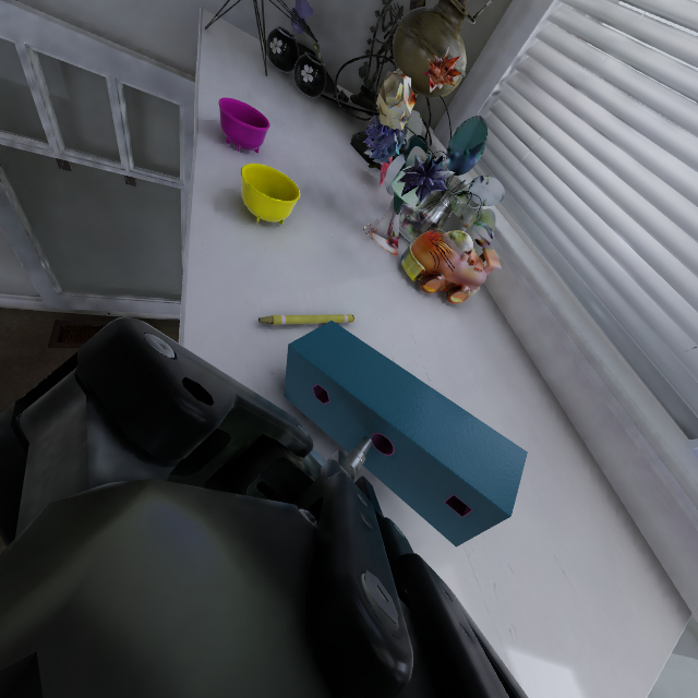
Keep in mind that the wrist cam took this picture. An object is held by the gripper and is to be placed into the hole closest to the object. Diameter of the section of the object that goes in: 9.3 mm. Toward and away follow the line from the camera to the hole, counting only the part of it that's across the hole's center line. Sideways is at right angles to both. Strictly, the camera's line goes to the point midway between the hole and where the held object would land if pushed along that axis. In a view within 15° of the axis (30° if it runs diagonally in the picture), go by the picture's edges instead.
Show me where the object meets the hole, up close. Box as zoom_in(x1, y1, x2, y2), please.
zoom_in(320, 360, 430, 470)
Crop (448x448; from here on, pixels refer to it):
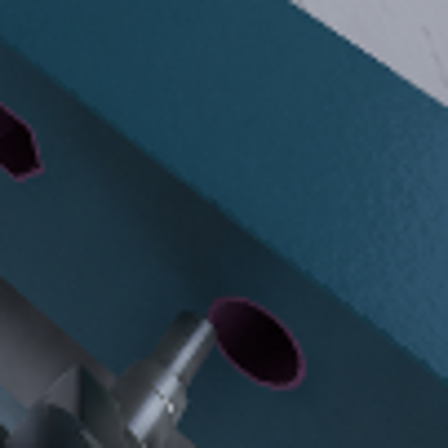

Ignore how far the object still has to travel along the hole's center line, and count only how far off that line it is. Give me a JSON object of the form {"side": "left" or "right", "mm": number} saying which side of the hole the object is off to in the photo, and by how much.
{"side": "left", "mm": 7.1}

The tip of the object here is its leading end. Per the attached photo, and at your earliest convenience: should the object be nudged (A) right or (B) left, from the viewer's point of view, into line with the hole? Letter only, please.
A

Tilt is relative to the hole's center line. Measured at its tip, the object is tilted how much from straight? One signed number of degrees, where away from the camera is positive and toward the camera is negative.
+6°

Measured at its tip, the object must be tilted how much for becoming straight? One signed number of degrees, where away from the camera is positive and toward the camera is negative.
-6°

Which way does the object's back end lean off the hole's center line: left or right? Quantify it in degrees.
Right, 5°

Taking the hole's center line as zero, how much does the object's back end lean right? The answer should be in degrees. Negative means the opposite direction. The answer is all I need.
5

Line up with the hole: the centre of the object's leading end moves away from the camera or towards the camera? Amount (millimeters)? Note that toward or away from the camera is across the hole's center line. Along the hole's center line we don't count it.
Away, 2.0 mm
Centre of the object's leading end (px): x=196, y=328
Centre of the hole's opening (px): x=255, y=343
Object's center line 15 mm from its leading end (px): x=142, y=408
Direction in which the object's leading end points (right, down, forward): [0.50, -0.41, 0.76]
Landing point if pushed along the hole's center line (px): x=220, y=300
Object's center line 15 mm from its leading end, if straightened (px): x=129, y=406
